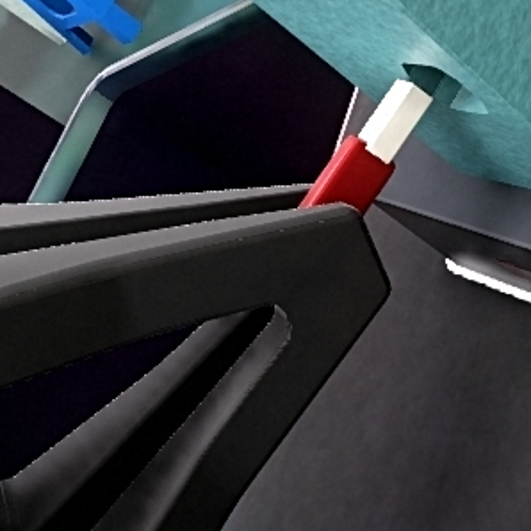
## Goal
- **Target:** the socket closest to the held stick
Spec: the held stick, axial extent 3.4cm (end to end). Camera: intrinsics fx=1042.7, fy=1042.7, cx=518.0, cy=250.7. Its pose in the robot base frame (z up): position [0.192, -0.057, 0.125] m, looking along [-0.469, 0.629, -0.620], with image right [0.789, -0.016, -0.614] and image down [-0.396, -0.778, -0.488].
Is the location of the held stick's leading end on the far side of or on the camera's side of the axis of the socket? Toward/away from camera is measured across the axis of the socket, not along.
Far side
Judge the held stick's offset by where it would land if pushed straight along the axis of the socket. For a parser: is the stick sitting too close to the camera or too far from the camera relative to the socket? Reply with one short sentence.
It is too far from the camera.
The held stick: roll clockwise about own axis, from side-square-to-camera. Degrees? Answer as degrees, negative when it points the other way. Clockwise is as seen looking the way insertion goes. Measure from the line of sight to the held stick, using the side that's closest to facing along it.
15
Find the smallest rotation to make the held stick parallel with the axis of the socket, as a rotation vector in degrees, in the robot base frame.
[-2, 2, 10]
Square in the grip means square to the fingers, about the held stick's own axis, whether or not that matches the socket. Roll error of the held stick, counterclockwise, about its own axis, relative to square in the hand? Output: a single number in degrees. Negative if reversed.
14
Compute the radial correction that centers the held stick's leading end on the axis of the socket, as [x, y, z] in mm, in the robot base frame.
[3.3, -2.8, -1.2]
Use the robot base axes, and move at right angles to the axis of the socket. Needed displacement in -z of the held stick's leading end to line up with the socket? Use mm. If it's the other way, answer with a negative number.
1
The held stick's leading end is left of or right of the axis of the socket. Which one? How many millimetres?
3 mm left
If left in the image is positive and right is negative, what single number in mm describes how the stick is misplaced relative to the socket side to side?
+3 mm
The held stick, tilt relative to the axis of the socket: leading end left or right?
Right
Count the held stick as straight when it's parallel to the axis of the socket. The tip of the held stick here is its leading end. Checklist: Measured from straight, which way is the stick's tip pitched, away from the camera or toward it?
The tip is pitched 10° toward the camera.
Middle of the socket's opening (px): (444, 88)
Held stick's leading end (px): (415, 88)
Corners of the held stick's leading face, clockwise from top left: (397, 78), (412, 82), (434, 98), (418, 93)
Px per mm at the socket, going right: 7.7
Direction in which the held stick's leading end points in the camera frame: [0.56, -0.83, 0.02]
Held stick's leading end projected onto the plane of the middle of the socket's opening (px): (420, 80)
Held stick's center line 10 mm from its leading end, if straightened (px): (376, 151)
